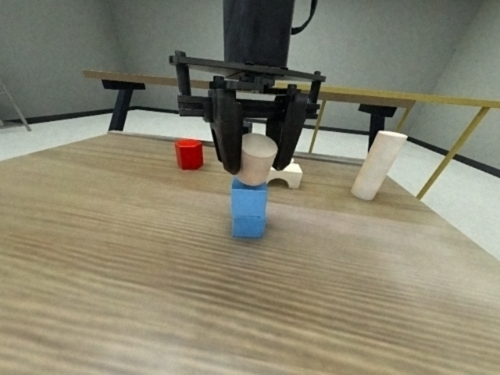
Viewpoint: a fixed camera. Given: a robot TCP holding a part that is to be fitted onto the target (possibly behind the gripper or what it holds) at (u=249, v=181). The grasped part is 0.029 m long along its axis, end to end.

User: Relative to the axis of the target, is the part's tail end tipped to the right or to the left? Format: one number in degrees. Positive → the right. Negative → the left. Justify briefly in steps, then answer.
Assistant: Lower end at (250, 173)
20 mm back along its center line: (255, 154)
If it were straight, that would be at (252, 150)
The difference has a component of 3.2 px to the right
At about 1.31 px/mm, that's 3.2 / 1.31 = 2.4 mm
Its tail end leans asin(2.4 / 20) = 7° that way, so its lower end points to the left
Answer: 7
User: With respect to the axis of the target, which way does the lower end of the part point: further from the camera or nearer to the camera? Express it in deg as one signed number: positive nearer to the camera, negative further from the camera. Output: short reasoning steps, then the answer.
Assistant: If it were straight, the part would be seen about 64° from end-on
It's seen about 47° from end-on
Its tail end leans 64 - 47 = 17° nearer to the camera, so its lower end points further from the camera
Answer: -17
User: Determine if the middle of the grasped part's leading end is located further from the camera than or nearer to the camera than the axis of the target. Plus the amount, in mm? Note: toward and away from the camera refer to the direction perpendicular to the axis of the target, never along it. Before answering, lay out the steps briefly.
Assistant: Lower end at (250, 173), target at (249, 181)
Gap along the axis ≈ 7.6 mm
Pushed straight on, it lands at (250, 181)
Its miss has a component of 0.0 px further from the camera
Scale that way ≈ 0.56 px/mm
Offset = 0.0 / 0.56 = 0.0 mm
Answer: 0.0 mm
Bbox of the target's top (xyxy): [230, 172, 268, 191]
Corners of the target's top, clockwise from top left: (233, 172), (265, 174), (268, 191), (230, 188)
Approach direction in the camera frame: [-0.08, 0.85, 0.52]
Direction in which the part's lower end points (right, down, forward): [-0.18, 0.64, 0.75]
